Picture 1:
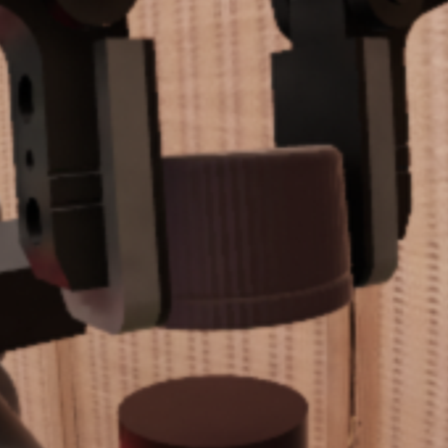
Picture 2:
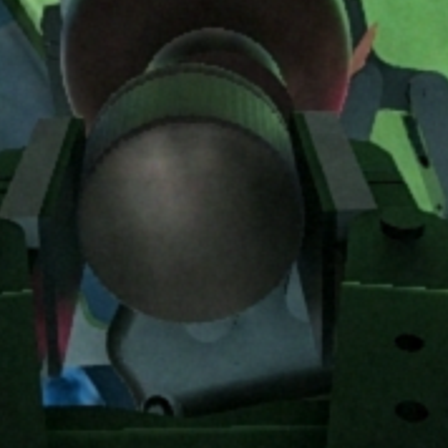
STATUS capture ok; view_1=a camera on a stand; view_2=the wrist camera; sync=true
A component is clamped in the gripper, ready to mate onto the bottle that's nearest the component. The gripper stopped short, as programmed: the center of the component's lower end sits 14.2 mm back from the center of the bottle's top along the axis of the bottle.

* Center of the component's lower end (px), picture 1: [239, 308]
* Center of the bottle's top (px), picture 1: [212, 406]
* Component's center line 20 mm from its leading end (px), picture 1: [230, 172]
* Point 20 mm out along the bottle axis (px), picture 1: [210, 276]
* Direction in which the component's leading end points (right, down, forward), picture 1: [0.07, 1.00, -0.07]
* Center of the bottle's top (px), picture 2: [217, 129]
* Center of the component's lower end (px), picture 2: [189, 158]
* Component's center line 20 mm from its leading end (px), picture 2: [190, 218]
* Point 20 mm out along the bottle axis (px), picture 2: [223, 167]
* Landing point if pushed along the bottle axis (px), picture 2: [187, 133]
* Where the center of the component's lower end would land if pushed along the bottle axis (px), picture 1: [241, 398]
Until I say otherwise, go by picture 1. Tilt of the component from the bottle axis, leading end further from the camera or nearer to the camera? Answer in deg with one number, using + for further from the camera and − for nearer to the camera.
-5
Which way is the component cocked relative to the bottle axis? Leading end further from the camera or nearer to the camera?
Nearer
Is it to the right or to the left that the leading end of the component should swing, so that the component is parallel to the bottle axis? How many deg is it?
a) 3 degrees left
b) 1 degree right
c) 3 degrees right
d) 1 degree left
a
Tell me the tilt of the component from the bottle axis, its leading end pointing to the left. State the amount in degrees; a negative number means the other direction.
-3
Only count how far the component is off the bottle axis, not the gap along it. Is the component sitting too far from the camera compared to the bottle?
Yes
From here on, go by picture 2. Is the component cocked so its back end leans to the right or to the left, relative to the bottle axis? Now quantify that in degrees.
Left, 1 degree
